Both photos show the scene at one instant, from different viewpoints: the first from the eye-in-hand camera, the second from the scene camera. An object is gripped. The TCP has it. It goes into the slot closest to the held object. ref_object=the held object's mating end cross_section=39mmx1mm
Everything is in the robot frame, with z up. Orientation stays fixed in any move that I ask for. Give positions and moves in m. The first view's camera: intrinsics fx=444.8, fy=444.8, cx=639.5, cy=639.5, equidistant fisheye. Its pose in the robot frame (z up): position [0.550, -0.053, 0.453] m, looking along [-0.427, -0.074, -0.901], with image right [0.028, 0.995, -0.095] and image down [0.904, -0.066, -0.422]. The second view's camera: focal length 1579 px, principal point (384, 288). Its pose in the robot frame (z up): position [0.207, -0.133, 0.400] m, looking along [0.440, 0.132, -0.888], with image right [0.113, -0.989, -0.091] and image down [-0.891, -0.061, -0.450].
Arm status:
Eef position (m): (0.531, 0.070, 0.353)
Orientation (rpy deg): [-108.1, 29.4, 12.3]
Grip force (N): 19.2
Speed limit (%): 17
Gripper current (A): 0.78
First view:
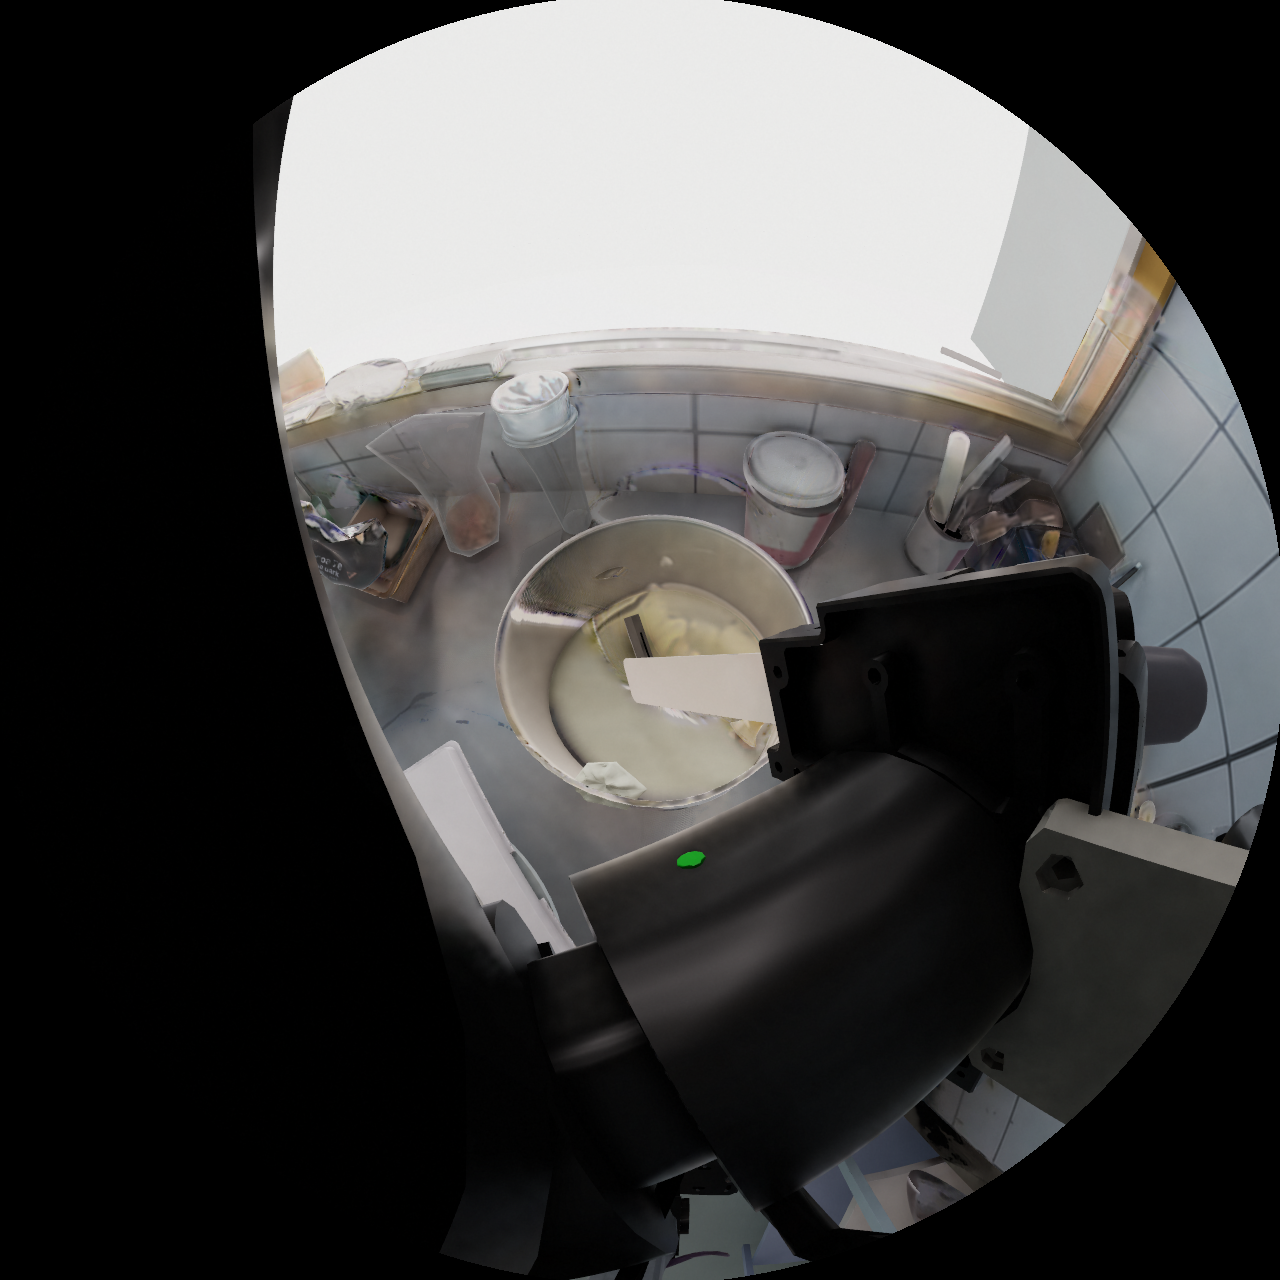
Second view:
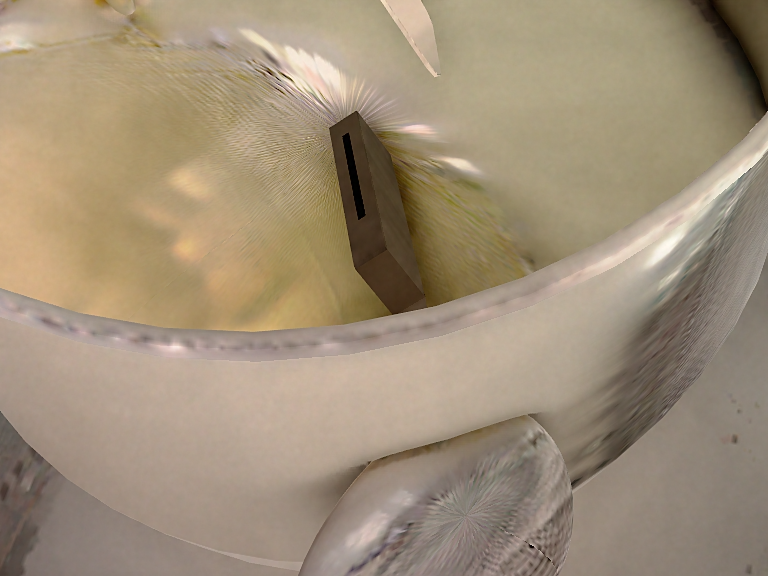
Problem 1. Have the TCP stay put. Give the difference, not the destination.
(0.000, 0.000, 0.000)
